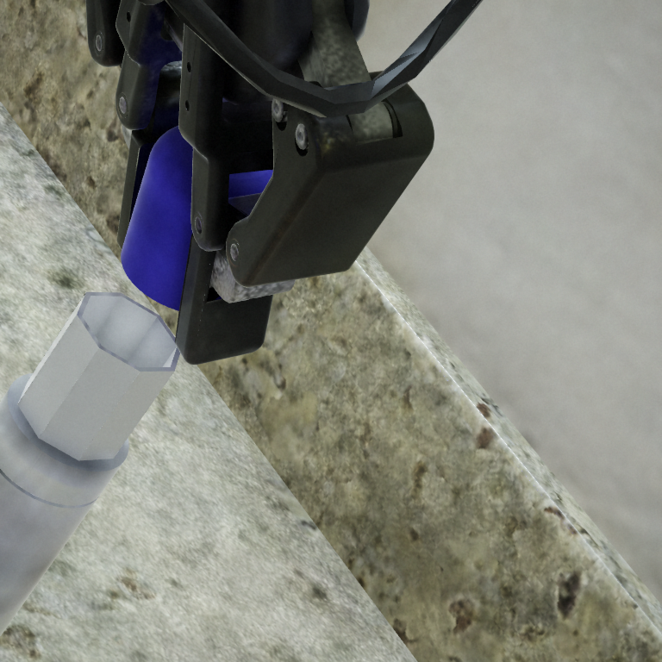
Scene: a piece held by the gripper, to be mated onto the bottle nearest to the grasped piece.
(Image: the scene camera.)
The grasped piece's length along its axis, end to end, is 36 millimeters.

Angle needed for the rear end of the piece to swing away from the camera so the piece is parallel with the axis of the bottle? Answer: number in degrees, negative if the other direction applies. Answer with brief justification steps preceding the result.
Lower end at (191, 269)
10 mm back along its center line: (201, 238)
If it were straight, that would be at (211, 240)
The difference has a component of 2.6 px toward the camera
At about 1.88 px/mm, that's 2.6 / 1.88 = 1.4 mm
Its rear end leans asin(1.4 / 10) = 8° that way, so its lower end points away from the camera
Final answer: 8
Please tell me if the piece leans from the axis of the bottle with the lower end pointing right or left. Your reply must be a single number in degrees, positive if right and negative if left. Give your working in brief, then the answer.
Lower end at (191, 269)
10 mm back along its center line: (201, 238)
If it were straight, that would be at (211, 240)
The difference has a component of 9.5 px left
At about 4.06 px/mm, that's 9.5 / 4.06 = 2.3 mm
Its rear end leans asin(2.3 / 10) = 13° that way, so its lower end points right
Final answer: 13
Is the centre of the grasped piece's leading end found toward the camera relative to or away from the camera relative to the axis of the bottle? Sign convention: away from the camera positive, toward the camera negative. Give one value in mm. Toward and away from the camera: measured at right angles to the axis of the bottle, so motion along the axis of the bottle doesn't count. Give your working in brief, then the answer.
Lower end at (191, 269), bottle at (130, 331)
Gap along the axis ≈ 21.4 mm
Pushed straight on, it lands at (150, 330)
Its miss has a component of 11.7 px away from the camera
Scale that way ≈ 2.03 px/mm
Offset = 11.7 / 2.03 = 5.8 mm
Final answer: 5.8
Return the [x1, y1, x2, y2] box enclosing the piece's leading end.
[121, 225, 261, 315]
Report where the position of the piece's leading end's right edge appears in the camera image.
(257, 297)
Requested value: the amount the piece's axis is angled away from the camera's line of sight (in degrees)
54 degrees
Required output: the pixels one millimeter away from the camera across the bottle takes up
2.1
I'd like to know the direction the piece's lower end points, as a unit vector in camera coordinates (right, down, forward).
[-0.28, 0.76, 0.59]
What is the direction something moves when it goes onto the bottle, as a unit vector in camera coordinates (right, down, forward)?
[-0.52, 0.71, 0.47]
